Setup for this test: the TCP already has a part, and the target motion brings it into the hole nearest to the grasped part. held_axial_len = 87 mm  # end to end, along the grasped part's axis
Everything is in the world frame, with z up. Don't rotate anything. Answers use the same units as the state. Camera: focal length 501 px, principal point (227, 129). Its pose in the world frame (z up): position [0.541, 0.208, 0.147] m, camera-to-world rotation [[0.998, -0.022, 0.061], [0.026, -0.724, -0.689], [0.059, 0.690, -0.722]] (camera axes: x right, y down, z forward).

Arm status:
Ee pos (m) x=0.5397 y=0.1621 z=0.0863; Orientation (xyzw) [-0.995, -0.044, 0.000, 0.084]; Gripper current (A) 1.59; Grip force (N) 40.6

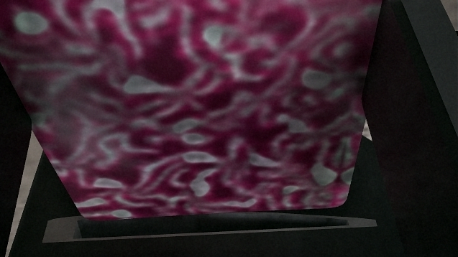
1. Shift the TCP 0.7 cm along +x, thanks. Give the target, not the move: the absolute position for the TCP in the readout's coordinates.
x=0.5467 y=0.1621 z=0.0863

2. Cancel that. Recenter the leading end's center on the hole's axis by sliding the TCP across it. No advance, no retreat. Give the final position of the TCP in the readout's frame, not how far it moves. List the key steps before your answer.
Now at x=0.5397 y=0.1621 z=0.0863
Move by x=0.0000 y=0.0000 z=-0.0023
x: 0.5397 + 0.0000 = 0.5397
y: 0.1621 + 0.0000 = 0.1621
z: 0.0863 - 0.0023 = 0.0840
Final answer: x=0.5397 y=0.1621 z=0.0840
